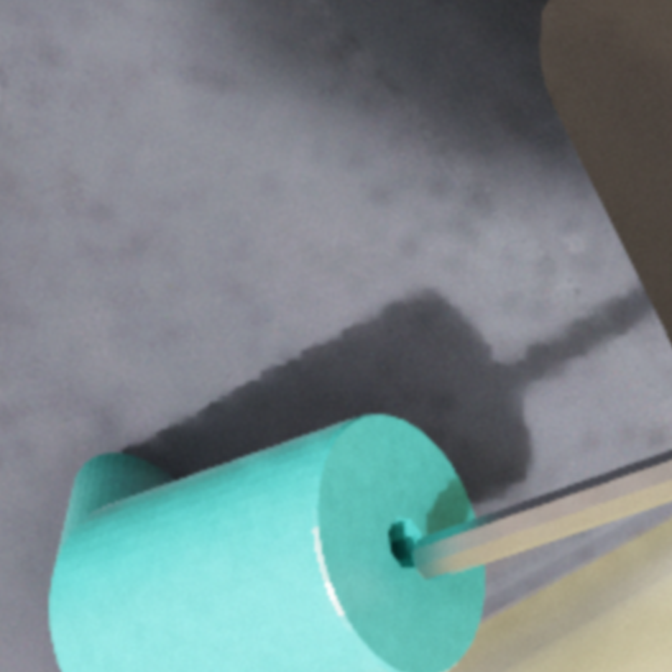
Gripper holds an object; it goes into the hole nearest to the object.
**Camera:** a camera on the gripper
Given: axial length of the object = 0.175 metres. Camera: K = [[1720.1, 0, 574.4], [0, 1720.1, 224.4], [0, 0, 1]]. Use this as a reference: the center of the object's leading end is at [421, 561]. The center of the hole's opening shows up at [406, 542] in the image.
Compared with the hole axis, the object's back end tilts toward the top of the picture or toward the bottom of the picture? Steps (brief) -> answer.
Leading end at [421, 561]
20 mm back along its center line: [565, 511]
If it were straight, that would be at [564, 519]
The difference has a component of 7.5 px toward the top of the picture
At about 9.2 px/mm, that's 7.5 / 9.2 = 0.8 mm
Its back end leans asin(0.8 / 20) = 2° that way, so its leading end points toward the bottom of the picture
Answer: up
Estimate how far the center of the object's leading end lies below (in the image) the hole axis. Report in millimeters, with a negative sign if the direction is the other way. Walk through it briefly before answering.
Leading end at [421, 561], hole at [406, 542]
Gap along the axis ≈ 2.5 mm
Pushed straight in, it lands at [404, 566]
Its miss has a component of 22.3 px toward the bottom of the picture
Scale that way ≈ 8.7 px/mm
Offset = 22.3 / 8.7 = 2.6 mm
Answer: 2.6
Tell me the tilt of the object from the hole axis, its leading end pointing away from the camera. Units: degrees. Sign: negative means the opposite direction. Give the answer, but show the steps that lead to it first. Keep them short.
If it were straight, the object would be seen about 54° from end-on
It's seen about 57° from end-on
Its back end leans 57 - 54 = 3° further from the camera, so its leading end points nearer to the camera
Answer: -3
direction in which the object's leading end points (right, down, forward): [-0.83, 0.36, 0.42]
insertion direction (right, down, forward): [-0.83, 0.32, 0.46]
